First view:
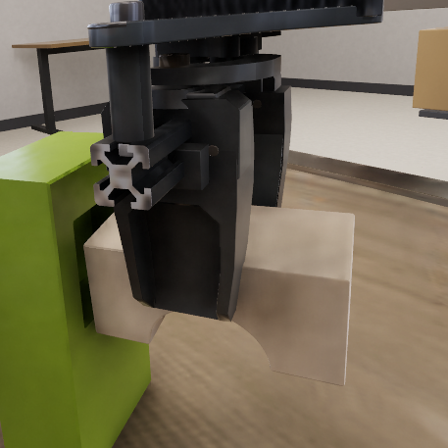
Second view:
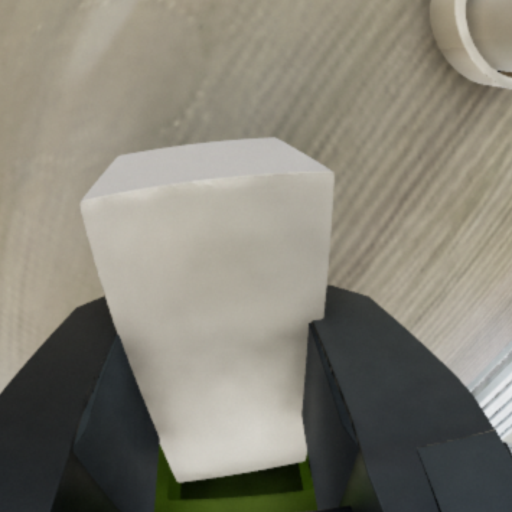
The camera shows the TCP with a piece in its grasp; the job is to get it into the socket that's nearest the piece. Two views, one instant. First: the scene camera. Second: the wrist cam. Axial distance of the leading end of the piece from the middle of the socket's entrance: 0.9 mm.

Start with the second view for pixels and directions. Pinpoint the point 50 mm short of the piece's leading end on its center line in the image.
[209, 235]
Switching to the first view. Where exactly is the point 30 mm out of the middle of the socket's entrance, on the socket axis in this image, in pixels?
[208, 265]
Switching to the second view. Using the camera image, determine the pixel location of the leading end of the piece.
[232, 426]
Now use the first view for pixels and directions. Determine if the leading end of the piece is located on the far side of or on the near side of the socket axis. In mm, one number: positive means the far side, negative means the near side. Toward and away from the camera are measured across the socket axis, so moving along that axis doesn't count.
2.2
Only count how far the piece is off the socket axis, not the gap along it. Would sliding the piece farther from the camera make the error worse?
Yes
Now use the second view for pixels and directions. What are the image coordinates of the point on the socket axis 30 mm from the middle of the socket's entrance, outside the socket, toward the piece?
[225, 346]
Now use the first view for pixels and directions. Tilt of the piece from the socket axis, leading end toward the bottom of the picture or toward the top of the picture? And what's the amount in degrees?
down, 1°
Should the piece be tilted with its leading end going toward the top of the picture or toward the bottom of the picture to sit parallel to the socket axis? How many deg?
up, 1°
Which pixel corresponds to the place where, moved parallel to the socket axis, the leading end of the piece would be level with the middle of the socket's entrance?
[109, 260]
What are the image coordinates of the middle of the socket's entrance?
[107, 250]
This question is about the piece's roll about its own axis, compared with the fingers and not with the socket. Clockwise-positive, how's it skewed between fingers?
-7°
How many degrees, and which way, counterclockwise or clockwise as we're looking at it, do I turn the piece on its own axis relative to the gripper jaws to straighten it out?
7 degrees clockwise
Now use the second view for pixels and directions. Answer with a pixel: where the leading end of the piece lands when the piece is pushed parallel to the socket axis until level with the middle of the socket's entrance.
[233, 428]
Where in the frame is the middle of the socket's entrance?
[236, 439]
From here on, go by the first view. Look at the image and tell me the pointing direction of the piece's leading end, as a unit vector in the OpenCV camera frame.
[-0.90, -0.05, 0.43]
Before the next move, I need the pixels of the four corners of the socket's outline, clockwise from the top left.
[72, 221], [127, 181], [134, 273], [84, 329]
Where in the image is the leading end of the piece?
[111, 260]
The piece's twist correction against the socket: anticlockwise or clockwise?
The twist correction is clockwise.
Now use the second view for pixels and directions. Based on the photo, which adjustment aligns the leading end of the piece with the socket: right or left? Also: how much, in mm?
right, 0.4 mm
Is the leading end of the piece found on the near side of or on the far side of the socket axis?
far side
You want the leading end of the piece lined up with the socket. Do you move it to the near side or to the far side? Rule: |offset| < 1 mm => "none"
near side
